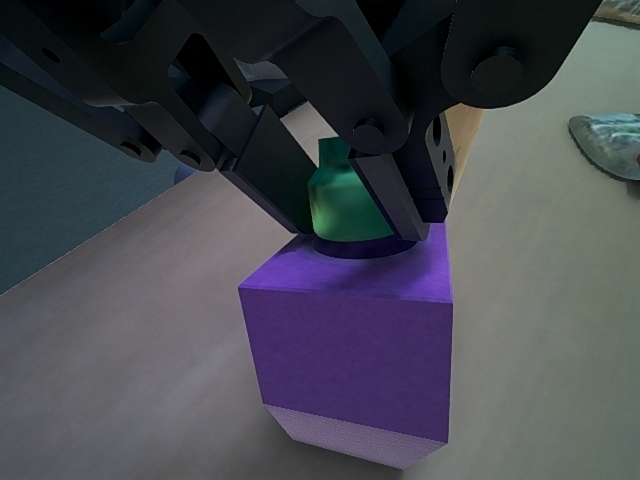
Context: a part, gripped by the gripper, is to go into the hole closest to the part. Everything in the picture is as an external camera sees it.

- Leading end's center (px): (363, 224)
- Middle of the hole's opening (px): (363, 238)
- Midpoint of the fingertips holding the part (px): (353, 199)
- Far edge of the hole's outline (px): (362, 223)
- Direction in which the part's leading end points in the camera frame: [0.16, 0.94, 0.31]
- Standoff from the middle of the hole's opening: 4.8 mm
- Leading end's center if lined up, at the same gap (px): (362, 224)
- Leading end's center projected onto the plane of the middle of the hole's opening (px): (363, 238)

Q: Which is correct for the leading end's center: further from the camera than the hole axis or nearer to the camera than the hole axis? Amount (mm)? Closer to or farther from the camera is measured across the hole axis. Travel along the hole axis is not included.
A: 0.3 mm nearer

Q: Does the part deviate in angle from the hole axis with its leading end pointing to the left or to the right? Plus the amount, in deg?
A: 3° right

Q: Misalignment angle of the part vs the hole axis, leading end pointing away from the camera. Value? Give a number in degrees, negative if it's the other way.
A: -1
